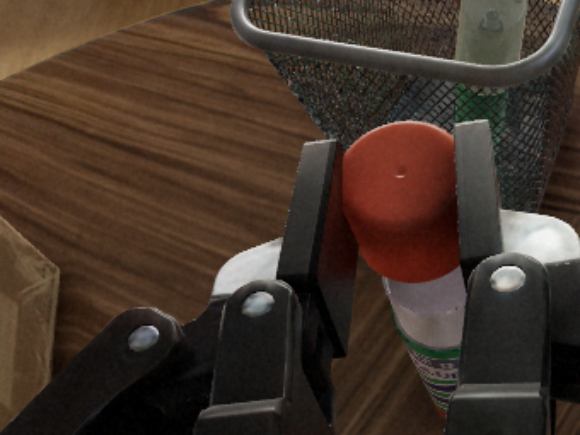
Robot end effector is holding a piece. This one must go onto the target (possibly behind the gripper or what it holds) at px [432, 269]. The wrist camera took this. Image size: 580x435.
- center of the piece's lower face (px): [417, 227]
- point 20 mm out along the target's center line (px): [419, 227]
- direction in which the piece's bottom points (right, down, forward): [0.21, 0.68, 0.70]
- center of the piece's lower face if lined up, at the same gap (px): [422, 238]
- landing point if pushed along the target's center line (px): [428, 259]

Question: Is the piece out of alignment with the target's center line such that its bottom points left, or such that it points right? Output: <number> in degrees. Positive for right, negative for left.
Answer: 0

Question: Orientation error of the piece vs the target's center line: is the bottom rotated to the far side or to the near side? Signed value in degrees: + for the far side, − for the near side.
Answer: -1

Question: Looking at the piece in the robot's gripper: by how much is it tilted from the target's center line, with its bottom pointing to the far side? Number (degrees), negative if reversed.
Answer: -1

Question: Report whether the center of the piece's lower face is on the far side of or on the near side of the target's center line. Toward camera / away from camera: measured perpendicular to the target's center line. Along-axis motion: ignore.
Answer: far side

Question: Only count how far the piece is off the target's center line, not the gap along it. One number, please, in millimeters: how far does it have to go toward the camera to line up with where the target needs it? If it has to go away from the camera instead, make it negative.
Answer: +3 mm

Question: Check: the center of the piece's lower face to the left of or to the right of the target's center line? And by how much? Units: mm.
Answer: 0 mm
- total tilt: 1°
